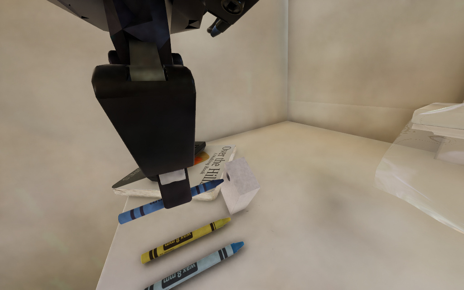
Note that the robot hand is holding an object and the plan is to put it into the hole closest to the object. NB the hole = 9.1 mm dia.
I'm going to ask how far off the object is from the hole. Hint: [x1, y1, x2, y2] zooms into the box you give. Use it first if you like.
[160, 140, 260, 240]
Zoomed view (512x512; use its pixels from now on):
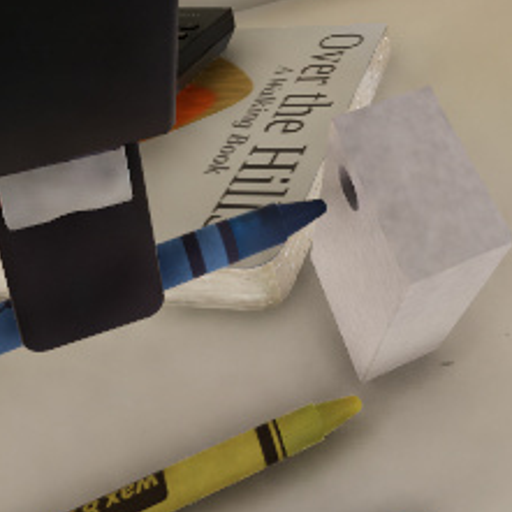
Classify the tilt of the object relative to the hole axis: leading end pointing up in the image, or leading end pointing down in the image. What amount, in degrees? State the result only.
up, 1°
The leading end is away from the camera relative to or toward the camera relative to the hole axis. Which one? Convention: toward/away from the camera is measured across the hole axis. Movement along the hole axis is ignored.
away
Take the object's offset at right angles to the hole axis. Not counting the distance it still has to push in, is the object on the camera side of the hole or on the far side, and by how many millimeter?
On the far side, 6 mm.
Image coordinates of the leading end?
[326, 204]
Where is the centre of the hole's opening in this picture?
[348, 188]
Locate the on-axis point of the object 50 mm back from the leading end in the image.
[49, 309]
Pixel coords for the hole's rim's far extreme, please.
[342, 190]
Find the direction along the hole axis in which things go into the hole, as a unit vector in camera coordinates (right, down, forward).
[0.91, -0.26, 0.33]
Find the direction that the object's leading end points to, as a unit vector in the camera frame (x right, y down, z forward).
[0.90, -0.27, 0.34]
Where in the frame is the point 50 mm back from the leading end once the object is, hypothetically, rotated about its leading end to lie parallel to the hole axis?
[49, 306]
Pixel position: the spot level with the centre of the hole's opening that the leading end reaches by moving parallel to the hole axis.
[344, 197]
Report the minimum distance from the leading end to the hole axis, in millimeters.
6 mm
